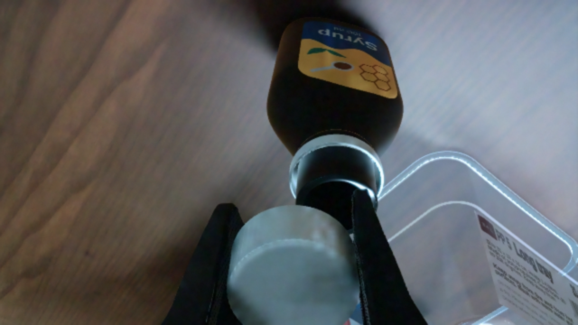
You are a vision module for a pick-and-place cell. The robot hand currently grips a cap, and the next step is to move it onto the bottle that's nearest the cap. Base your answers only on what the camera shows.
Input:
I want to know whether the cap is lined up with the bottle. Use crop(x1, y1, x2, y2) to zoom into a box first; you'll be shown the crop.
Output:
crop(160, 65, 420, 325)
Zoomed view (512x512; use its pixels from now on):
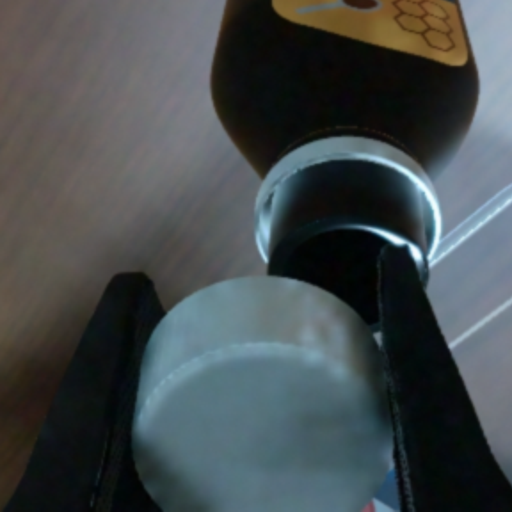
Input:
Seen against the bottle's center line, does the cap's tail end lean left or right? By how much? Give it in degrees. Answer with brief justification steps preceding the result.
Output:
Leading end at [262, 381]
10 mm back along its center line: [262, 431]
If it were straight, that would be at [257, 443]
The difference has a component of 4.6 px right
At about 8.53 px/mm, that's 4.6 / 8.53 = 0.5 mm
Its tail end leans asin(0.5 / 10) = 3° that way, so its leading end points left
=> Right, 3°
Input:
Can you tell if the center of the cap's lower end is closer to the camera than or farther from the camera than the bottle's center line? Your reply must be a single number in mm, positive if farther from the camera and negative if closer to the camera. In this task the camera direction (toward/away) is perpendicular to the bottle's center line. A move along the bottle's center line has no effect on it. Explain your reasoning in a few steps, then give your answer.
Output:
Leading end at [262, 381], bottle at [347, 280]
Gap along the axis ≈ 29.1 mm
Pushed straight on, it lands at [273, 237]
Its miss has a component of 40.3 px closer to the camera
Scale that way ≈ 5.17 px/mm
Offset = 40.3 / 5.17 = 7.8 mm
=> -7.8
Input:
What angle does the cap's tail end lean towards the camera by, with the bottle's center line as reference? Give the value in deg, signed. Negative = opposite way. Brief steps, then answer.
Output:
Leading end at [262, 381]
10 mm back along its center line: [262, 431]
If it were straight, that would be at [257, 443]
The difference has a component of 10.3 px closer to the camera
At about 5.77 px/mm, that's 10.3 / 5.77 = 1.8 mm
Its tail end leans asin(1.8 / 10) = 10° that way, so its leading end points farther from the camera
=> 10
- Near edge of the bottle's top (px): [351, 214]
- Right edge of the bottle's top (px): [430, 282]
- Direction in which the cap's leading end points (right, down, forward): [0.01, -0.43, 0.90]
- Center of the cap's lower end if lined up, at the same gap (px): [350, 426]
